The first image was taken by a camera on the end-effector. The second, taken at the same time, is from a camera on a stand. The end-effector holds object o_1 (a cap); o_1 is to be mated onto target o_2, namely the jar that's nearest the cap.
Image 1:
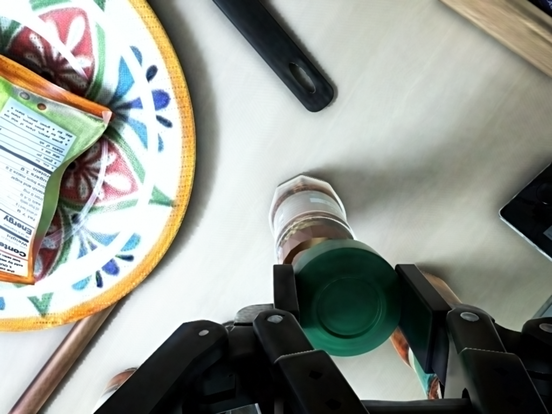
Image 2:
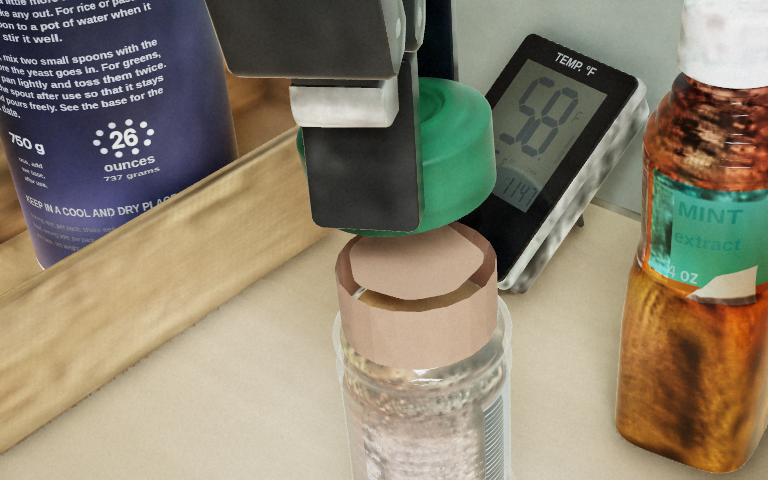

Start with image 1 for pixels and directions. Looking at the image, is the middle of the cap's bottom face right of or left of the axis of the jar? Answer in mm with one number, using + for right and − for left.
5.9
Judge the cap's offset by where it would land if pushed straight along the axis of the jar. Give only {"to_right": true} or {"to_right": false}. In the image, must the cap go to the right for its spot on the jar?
{"to_right": false}
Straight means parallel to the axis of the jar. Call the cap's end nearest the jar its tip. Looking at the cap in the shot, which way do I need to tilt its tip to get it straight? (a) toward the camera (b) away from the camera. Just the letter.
a
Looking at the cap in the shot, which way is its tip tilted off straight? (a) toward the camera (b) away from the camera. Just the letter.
b
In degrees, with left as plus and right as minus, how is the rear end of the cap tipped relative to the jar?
-2.2°
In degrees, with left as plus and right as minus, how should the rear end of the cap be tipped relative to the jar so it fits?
+2.2°
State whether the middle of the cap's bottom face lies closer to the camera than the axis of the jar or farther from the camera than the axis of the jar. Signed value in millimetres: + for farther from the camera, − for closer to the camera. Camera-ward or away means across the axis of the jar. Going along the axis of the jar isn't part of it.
-0.6
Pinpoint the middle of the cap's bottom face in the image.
[339, 287]
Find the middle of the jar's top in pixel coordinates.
[321, 277]
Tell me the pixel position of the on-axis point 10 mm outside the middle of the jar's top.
[324, 287]
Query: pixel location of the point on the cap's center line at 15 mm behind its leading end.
[346, 303]
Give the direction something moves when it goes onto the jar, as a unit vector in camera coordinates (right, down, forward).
[-0.01, -0.27, 0.96]
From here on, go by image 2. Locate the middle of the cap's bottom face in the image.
[404, 186]
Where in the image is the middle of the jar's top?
[413, 257]
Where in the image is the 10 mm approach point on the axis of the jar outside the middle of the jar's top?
[411, 219]
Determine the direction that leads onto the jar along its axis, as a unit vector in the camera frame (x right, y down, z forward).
[0.08, 0.82, 0.57]
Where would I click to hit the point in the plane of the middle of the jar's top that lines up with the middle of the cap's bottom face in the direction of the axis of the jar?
[408, 242]
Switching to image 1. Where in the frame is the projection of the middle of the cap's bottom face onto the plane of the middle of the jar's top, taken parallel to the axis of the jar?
[334, 272]
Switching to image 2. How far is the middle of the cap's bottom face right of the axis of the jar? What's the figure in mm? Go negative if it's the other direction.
-1.0
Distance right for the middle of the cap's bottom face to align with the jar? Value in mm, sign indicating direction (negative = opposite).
1.0
